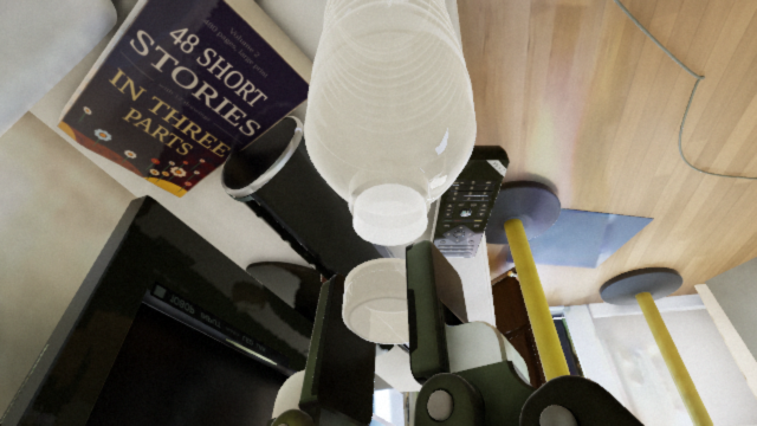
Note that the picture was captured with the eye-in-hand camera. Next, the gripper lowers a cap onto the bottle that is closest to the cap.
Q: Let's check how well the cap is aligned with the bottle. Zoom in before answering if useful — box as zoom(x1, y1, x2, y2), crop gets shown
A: zoom(240, 206, 460, 426)
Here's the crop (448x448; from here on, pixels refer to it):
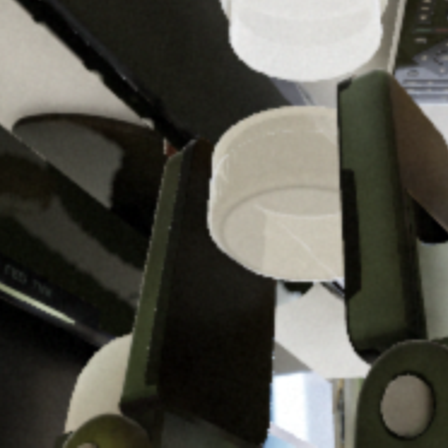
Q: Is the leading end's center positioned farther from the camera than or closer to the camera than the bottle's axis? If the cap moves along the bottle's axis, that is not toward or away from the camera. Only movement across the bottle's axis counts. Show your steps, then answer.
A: Leading end at [306, 167], bottle at [305, 39]
Gap along the axis ≈ 13.1 mm
Pushed straight on, it lands at [305, 93]
Its miss has a component of 53.5 px farther from the camera
Scale that way ≈ 3.78 px/mm
Offset = 53.5 / 3.78 = 14.2 mm
=> Farther
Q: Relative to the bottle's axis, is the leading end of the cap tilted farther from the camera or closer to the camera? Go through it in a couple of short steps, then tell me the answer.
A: If it were straight, the cap would be seen about 63° from end-on
It's seen about 53° from end-on
Its back end leans 63 - 53 = 10° closer to the camera, so its leading end points farther from the camera
=> Farther
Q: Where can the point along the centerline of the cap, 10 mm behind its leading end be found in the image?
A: [305, 227]
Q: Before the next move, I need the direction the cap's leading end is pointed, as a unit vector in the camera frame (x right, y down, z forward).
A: [0.04, -0.66, 0.75]
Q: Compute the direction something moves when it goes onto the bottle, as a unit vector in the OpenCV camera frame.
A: [0.01, -0.78, 0.63]
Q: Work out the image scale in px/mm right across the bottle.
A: 6.9
